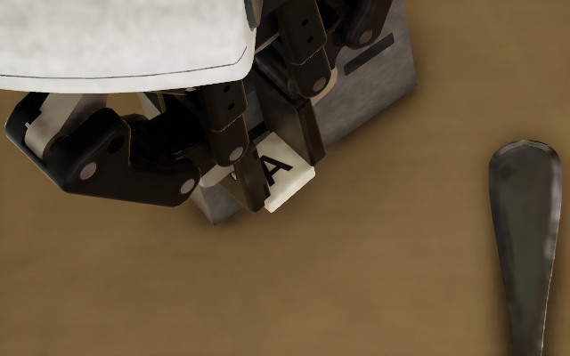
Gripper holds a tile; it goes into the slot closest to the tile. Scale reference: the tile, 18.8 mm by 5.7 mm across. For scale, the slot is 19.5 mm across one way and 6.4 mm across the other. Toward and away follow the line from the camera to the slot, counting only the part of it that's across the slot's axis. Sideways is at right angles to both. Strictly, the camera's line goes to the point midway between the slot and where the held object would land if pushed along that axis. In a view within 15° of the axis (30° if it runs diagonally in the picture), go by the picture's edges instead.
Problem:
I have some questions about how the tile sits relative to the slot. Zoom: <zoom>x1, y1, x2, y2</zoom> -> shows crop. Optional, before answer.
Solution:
<zoom>140, 60, 310, 230</zoom>
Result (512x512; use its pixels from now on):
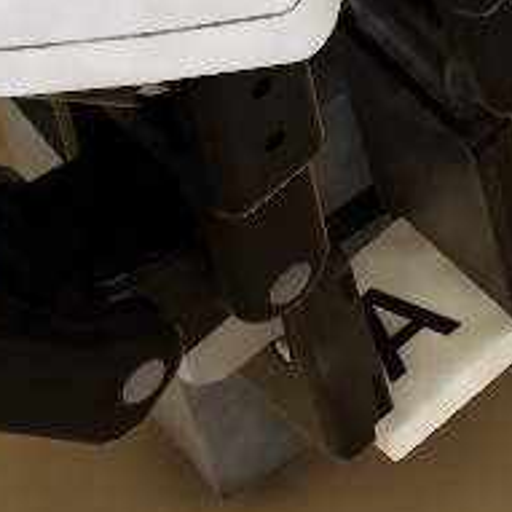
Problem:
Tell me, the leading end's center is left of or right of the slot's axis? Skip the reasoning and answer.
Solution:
left
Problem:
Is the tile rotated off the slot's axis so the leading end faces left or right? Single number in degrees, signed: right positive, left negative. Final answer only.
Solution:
-6
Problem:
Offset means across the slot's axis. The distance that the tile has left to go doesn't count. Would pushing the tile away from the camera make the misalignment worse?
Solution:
No
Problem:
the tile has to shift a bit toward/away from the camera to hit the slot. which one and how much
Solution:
away, 4.3 mm
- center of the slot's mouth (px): (373, 202)
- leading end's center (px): (339, 283)
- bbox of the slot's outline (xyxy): [292, 134, 453, 270]
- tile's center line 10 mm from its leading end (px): (403, 341)
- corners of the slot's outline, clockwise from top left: (292, 239), (444, 134), (453, 166), (302, 270)
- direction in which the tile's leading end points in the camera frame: [-0.66, -0.60, 0.45]
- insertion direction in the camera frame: [-0.57, -0.67, 0.48]
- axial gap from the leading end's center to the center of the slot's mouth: 7.1 mm
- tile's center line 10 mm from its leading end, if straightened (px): (394, 348)
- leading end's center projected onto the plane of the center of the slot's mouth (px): (300, 237)
